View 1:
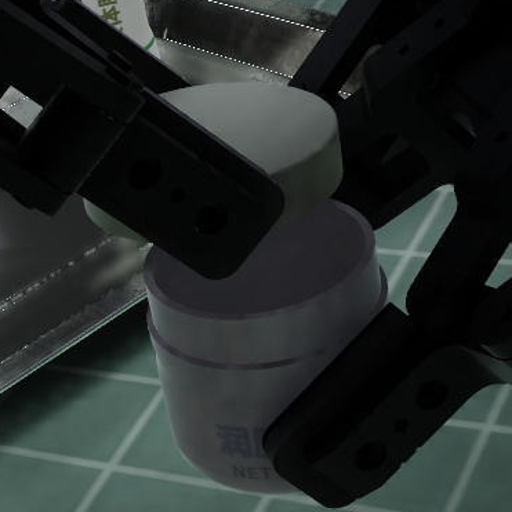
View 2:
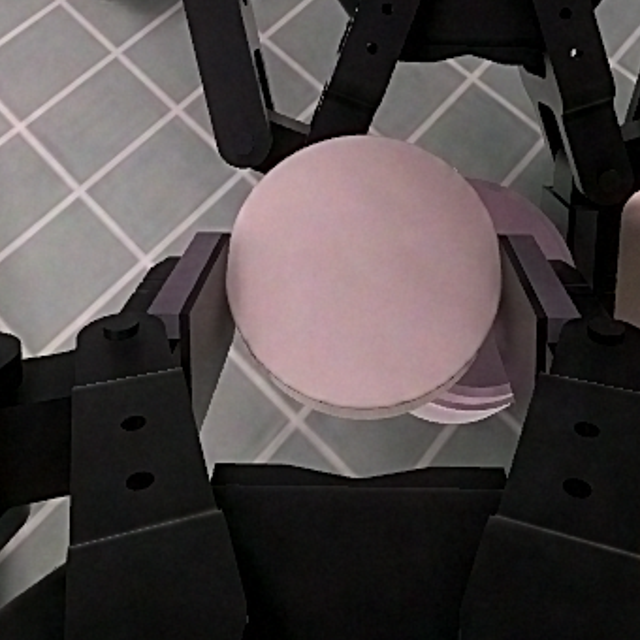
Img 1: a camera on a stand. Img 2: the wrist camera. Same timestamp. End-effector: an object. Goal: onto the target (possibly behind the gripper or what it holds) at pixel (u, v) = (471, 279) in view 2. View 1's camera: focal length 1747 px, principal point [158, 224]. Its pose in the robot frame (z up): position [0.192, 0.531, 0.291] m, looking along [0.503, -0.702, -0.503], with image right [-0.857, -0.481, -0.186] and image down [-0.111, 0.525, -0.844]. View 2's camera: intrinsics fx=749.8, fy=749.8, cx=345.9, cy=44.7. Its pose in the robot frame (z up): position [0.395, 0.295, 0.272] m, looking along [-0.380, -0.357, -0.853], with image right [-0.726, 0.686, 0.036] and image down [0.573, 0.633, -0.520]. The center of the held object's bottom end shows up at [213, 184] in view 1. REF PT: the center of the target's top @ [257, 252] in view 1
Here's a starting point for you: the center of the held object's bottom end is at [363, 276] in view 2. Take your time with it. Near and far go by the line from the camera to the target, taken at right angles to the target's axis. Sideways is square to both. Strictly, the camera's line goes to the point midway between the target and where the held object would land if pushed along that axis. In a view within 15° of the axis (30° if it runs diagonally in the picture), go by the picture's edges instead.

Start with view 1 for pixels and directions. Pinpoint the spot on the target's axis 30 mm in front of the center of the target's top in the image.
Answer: [231, 115]
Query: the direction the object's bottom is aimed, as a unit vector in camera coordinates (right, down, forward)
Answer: [0.15, 0.89, 0.44]
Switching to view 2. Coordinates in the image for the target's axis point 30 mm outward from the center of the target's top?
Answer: [501, 235]
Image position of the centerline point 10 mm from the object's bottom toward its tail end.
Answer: [363, 259]
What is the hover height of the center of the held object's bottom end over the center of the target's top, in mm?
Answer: 4.3
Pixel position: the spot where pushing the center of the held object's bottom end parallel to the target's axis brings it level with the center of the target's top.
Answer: [362, 281]
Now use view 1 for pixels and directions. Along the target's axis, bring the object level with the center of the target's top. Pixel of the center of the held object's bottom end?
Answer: [216, 202]
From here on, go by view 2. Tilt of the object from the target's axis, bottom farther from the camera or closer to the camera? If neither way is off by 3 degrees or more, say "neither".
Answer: neither
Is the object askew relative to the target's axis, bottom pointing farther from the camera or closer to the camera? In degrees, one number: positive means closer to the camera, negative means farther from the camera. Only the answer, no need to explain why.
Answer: 1.5
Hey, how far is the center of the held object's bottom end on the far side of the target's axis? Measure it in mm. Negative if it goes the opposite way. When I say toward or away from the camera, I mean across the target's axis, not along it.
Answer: -11.0
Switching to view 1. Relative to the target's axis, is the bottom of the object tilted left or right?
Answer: left
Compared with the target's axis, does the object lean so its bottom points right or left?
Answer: left
